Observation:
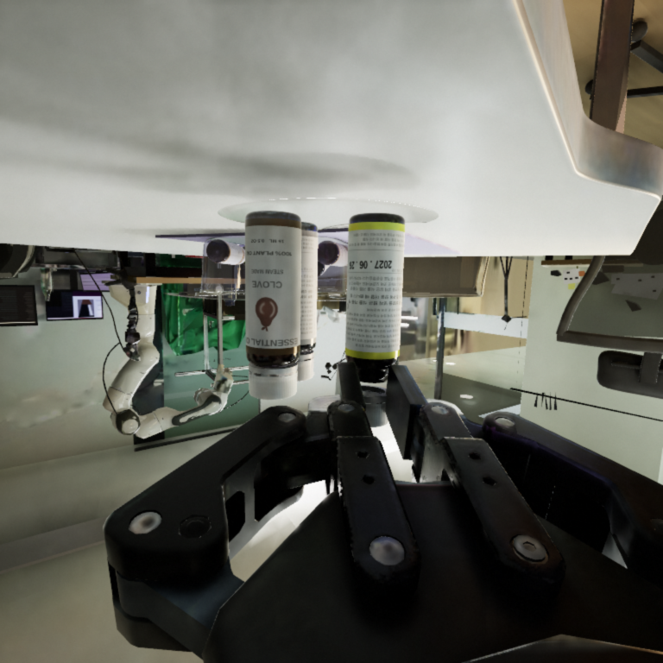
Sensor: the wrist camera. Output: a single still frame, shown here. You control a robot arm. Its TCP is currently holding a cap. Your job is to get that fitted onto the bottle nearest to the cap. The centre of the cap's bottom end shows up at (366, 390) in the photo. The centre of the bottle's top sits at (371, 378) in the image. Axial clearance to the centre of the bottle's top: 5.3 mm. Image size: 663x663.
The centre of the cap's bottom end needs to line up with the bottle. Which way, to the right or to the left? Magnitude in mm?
right, 1.8 mm
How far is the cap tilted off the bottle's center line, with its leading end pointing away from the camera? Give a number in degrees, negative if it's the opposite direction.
+3
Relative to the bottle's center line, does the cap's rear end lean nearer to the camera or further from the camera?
nearer
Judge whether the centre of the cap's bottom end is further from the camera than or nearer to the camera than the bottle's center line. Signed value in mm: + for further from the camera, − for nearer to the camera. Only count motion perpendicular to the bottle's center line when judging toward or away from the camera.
-0.4
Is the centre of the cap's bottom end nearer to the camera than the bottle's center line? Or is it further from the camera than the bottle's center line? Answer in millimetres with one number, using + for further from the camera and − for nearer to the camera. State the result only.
-0.4
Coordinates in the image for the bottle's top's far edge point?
(371, 374)
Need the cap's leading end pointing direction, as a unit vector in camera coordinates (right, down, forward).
[0.05, -0.99, -0.09]
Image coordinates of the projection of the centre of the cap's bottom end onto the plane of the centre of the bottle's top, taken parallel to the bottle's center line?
(367, 378)
